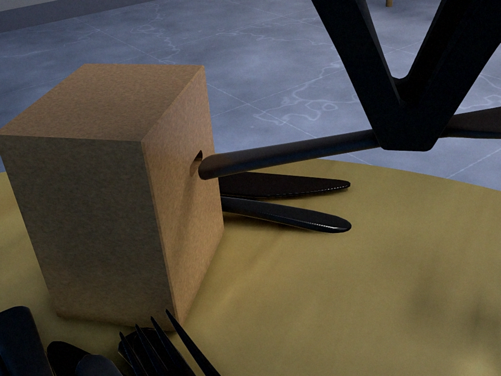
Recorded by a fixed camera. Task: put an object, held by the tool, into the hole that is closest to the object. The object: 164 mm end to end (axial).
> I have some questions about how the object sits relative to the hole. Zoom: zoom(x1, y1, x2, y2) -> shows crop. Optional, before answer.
zoom(130, 80, 330, 280)
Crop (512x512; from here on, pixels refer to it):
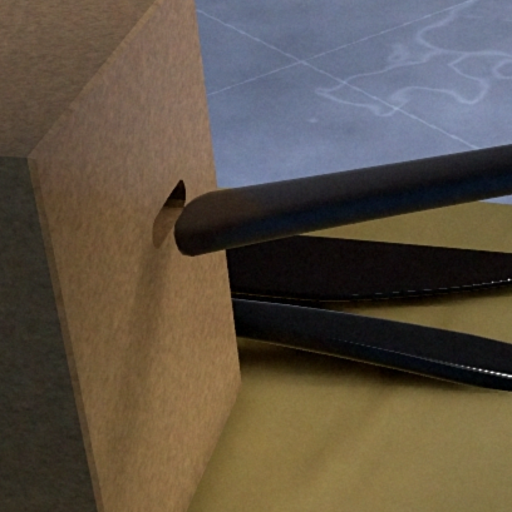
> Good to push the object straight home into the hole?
Not yet. Swing the object's back end 12 degrees down in the image and 7 degrees farther from the camera, pivoting on its leading end. Move the object 1.6 mm up in the image and 4.8 mm farther from the camera. Then guide it straight in.
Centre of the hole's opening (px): (169, 213)
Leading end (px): (185, 226)
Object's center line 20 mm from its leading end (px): (323, 202)
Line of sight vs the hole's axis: 71 degrees
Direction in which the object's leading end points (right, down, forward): [-0.93, 0.14, 0.35]
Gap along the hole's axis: 3.9 mm
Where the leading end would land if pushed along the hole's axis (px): (157, 224)
